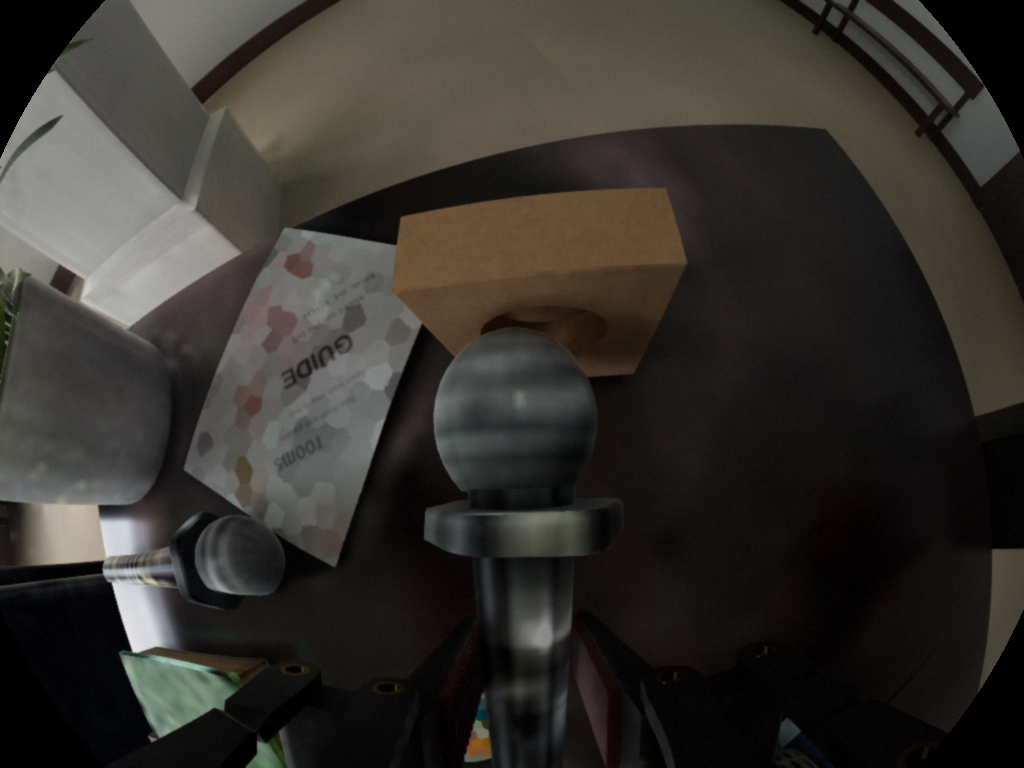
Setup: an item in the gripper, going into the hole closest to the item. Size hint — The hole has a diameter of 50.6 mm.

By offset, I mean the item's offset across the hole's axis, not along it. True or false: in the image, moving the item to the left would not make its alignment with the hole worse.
False

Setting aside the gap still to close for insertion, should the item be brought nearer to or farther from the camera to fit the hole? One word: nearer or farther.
farther

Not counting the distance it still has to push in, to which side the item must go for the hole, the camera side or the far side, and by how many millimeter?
To the far side, 15 mm.
